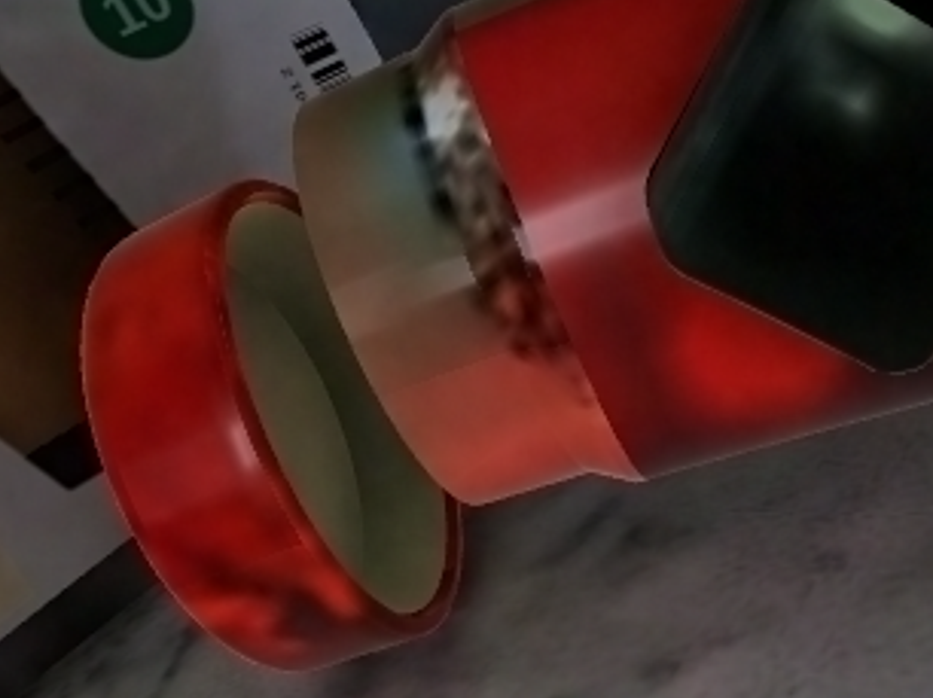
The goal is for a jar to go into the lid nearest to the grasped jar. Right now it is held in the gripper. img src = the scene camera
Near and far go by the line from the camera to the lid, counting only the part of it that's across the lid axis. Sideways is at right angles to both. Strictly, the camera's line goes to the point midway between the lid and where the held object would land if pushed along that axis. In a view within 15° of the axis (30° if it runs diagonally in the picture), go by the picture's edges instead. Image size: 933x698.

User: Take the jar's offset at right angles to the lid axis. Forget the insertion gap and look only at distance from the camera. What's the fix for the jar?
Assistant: Move it toward the camera.
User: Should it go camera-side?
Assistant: Yes.
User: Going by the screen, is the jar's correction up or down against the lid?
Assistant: The correction is down on the screen.
